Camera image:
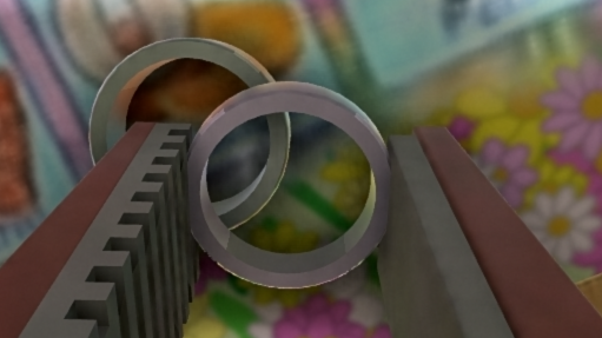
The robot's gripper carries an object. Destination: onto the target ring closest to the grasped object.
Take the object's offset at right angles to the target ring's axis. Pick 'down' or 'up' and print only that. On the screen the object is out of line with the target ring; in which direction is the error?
down
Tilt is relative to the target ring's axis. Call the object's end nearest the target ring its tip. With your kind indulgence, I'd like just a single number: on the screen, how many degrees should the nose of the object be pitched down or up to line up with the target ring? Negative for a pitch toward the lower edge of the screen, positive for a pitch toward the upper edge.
-9°
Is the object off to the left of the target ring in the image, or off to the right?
It's off to the right.
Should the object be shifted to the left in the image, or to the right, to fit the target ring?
It should be shifted to the left.
